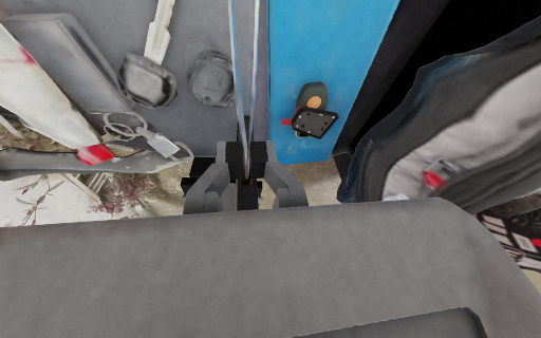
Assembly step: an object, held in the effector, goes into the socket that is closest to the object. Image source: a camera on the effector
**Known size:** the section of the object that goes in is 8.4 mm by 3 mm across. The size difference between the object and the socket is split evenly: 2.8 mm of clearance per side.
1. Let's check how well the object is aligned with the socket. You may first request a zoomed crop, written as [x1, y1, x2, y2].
[200, 120, 310, 230]
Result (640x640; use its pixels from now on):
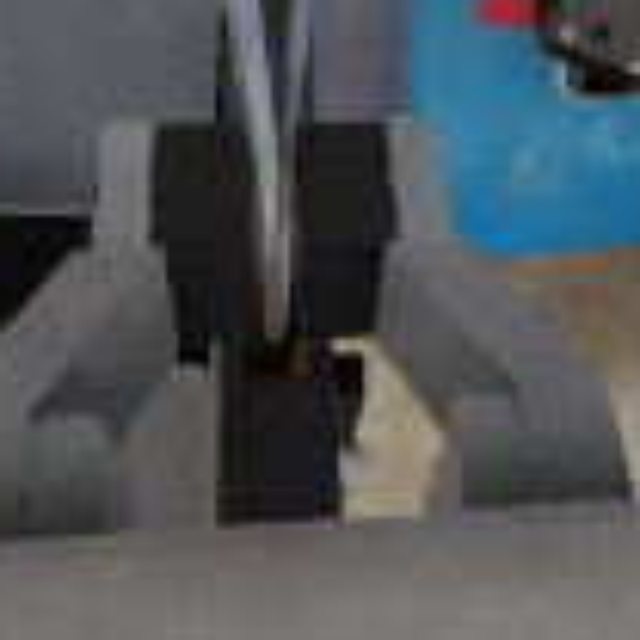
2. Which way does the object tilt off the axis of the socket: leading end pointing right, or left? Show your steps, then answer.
Leading end at [278, 325]
50 mm back along its center line: [272, 53]
If it were straight, that would be at [326, 31]
The difference has a component of 49.1 px left
At about 10.74 px/mm, that's 49.1 / 10.74 = 4.6 mm
Its back end leans asin(4.6 / 50) = 5° that way, so its leading end points right
Final answer: Right
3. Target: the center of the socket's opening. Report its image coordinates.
[276, 330]
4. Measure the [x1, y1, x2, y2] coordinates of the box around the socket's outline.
[244, 288, 310, 375]
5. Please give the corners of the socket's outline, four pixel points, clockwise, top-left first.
[244, 288], [305, 290], [310, 375], [244, 374]
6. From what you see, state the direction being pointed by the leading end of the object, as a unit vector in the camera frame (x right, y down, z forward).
[-0.10, 0.54, 0.84]
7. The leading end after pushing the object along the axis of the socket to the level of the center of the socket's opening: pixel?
[277, 331]
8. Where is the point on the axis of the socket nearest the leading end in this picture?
[277, 323]
